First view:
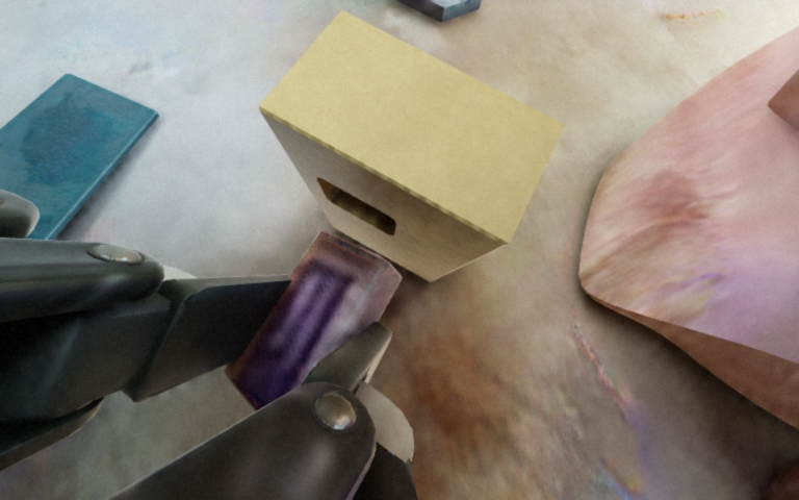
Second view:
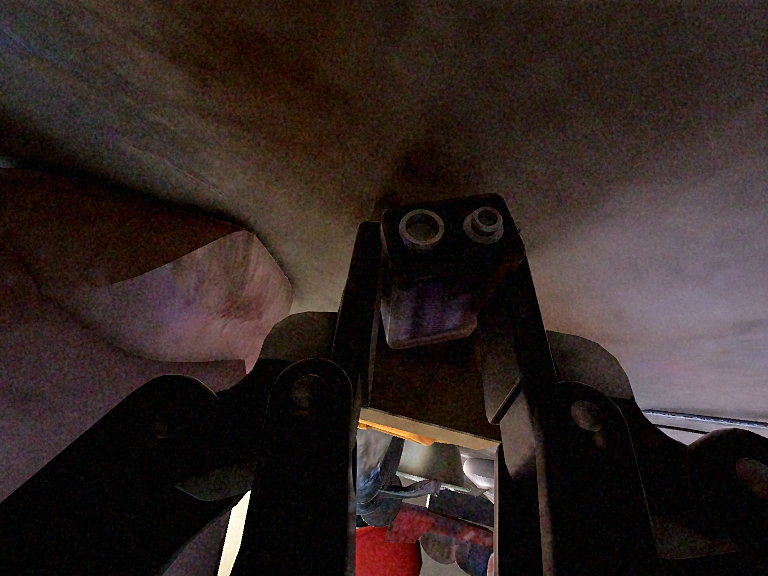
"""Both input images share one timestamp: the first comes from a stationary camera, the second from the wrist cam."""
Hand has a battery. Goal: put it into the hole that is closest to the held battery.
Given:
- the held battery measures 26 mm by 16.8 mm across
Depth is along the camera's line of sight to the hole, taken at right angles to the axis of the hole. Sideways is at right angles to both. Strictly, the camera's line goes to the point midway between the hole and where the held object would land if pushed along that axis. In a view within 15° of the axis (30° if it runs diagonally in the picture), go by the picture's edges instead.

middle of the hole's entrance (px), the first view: [358, 209]
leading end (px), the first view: [362, 253]
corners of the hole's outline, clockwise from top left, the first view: [313, 174], [396, 220], [393, 237], [327, 200]
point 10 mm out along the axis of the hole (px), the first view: [341, 235]
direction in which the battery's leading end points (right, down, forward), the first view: [0.49, -0.84, 0.24]
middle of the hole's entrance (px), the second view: [446, 337]
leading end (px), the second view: [425, 318]
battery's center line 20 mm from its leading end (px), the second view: [434, 289]
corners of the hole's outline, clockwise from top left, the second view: [412, 304], [490, 322], [484, 373], [401, 353]
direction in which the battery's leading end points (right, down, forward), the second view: [-0.01, 0.45, 0.89]
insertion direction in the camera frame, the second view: [-0.01, 0.46, 0.89]
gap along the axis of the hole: 11.6 mm
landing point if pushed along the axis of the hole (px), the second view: [421, 331]
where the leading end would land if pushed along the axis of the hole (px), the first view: [381, 222]
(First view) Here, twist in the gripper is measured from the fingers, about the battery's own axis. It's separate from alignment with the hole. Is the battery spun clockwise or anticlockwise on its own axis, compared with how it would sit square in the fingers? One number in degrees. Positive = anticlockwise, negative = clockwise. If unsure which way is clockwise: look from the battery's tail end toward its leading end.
16
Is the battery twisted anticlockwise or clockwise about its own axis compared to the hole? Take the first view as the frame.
anticlockwise
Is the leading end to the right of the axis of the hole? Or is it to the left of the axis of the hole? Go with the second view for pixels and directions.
left
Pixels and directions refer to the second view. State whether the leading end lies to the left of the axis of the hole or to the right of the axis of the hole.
left
